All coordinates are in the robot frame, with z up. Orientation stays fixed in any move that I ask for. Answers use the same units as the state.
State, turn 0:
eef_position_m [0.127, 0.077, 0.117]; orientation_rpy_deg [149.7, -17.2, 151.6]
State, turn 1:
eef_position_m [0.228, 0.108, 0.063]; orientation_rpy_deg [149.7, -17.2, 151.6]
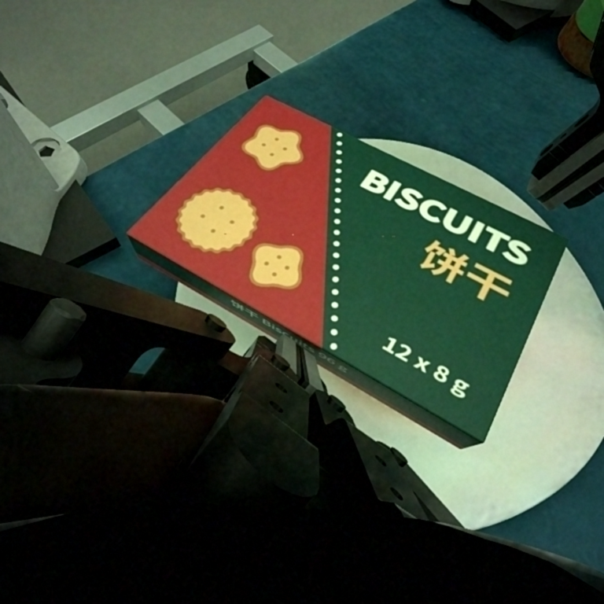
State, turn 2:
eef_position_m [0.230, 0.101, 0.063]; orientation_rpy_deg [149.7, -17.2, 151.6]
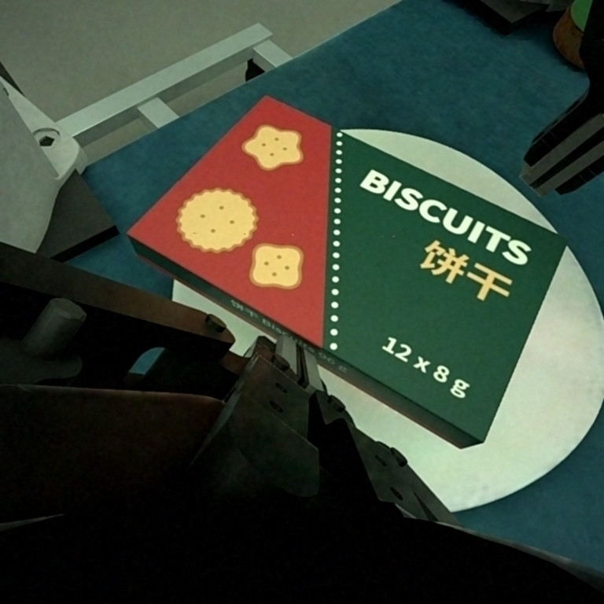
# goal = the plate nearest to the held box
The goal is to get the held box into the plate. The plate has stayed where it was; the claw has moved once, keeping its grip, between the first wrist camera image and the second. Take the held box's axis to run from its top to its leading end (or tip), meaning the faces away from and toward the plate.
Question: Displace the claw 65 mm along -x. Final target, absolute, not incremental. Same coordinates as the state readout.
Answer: [0.165, 0.101, 0.063]
